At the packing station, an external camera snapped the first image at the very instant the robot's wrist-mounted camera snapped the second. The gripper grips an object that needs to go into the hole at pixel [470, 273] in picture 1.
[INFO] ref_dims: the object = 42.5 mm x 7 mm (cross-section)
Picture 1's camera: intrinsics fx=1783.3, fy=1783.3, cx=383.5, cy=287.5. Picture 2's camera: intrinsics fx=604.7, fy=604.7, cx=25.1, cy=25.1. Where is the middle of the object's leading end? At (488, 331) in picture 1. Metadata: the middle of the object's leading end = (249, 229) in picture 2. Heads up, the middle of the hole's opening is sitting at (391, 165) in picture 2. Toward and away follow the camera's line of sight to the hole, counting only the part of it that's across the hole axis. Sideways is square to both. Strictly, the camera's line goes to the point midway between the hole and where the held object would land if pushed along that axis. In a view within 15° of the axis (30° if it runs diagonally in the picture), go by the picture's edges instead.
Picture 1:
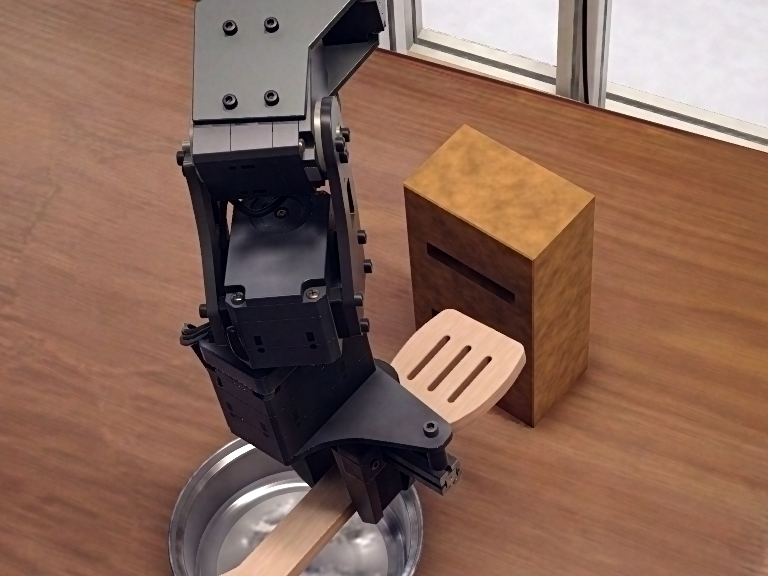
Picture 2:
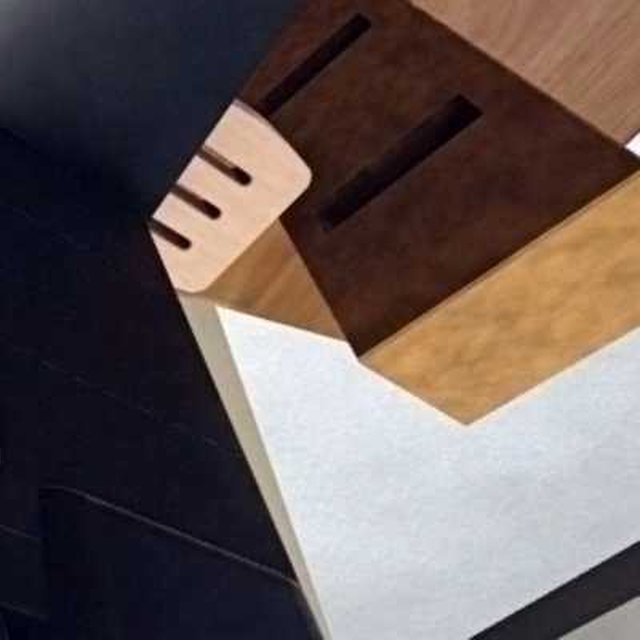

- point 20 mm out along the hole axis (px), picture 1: (438, 306)
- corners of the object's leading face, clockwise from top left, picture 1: (450, 305), (526, 345), (528, 357), (452, 317)
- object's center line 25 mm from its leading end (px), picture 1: (447, 376)
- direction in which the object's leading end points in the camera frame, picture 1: [0.63, -0.65, 0.42]
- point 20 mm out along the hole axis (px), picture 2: (336, 123)
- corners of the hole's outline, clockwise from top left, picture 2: (311, 210), (458, 92), (484, 113), (326, 234)
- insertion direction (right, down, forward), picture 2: [0.79, 0.54, 0.30]
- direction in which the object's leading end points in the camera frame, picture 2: [0.79, 0.55, 0.27]
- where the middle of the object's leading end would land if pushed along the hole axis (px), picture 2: (320, 275)
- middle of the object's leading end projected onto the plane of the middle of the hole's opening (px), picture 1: (528, 290)
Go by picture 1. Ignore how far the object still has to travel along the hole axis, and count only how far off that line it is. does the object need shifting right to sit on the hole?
no
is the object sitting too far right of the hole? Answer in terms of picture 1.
yes
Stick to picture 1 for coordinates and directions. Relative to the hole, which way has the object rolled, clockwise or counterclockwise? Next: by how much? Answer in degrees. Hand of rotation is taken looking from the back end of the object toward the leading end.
7° counterclockwise
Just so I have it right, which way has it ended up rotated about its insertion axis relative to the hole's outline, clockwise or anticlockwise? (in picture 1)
Anticlockwise
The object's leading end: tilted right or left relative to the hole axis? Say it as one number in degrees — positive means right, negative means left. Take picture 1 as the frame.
-1
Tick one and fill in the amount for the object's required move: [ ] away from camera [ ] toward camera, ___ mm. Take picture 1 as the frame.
Away from camera, 22.7 mm
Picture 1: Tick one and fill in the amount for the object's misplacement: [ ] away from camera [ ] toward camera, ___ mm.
Toward camera, 22.7 mm
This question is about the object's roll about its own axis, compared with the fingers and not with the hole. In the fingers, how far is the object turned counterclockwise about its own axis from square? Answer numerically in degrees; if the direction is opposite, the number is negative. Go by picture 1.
0
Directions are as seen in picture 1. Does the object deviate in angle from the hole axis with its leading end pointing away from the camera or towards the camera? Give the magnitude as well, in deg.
1° towards
